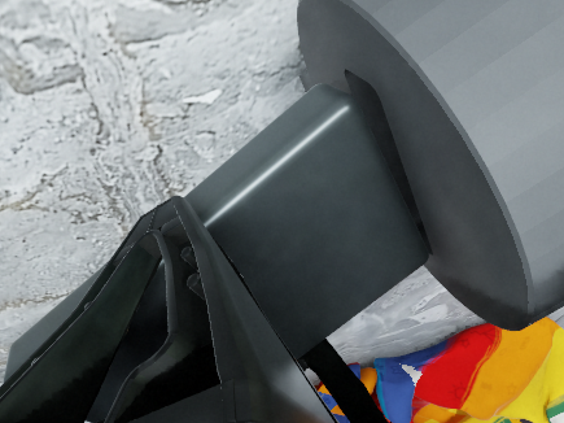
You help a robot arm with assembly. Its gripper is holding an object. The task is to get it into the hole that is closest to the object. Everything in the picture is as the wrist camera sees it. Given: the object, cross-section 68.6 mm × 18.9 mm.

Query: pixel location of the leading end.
[386, 178]

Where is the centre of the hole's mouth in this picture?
[394, 175]

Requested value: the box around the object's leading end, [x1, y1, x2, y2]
[324, 76, 434, 257]

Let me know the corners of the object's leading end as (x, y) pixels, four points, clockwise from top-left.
[324, 76], [357, 92], [434, 257], [403, 232]

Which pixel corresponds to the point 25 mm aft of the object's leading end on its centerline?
[319, 231]

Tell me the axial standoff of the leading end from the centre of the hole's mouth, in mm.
3.8

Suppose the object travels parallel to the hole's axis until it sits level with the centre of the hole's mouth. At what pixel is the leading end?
[397, 171]

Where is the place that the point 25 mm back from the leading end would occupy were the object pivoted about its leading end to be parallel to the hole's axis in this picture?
[314, 225]

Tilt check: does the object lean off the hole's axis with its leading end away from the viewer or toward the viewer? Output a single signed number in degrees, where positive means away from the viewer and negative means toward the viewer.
1

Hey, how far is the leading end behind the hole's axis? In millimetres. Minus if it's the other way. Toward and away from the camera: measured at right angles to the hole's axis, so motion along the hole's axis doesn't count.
-5.9

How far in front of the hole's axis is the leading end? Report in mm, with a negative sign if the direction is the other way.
5.9

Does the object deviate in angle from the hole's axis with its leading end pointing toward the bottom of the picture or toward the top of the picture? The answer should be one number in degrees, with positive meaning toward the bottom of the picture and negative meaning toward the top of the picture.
-5

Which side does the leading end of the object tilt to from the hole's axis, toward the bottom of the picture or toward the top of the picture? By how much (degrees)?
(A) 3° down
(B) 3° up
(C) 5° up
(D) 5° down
C
